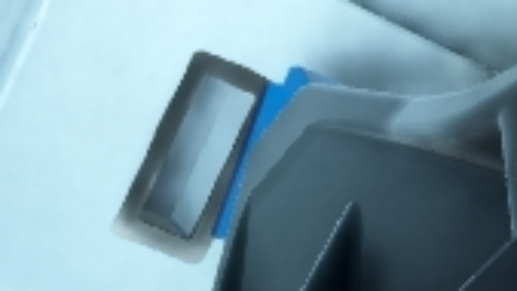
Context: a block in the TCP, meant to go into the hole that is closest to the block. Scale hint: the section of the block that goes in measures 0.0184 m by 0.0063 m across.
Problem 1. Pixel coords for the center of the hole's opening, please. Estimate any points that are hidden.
[197, 158]
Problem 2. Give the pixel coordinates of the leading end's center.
[261, 168]
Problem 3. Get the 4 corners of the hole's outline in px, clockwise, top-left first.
[205, 72], [259, 97], [190, 242], [135, 219]
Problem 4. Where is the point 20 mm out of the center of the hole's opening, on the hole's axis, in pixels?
[243, 197]
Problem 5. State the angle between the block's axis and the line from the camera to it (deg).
21°
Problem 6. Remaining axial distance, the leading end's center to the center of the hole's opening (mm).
12.0 mm
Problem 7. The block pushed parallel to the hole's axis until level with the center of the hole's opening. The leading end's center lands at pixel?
[232, 146]
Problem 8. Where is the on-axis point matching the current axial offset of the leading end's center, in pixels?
[224, 181]
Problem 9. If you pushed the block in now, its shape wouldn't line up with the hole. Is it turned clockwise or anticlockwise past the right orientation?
It's turned anticlockwise past it.
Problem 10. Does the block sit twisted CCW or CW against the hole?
It sits twisted 2° CCW.
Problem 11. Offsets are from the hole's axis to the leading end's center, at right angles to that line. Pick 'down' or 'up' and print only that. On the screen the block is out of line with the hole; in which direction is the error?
up
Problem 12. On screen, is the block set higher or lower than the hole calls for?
higher
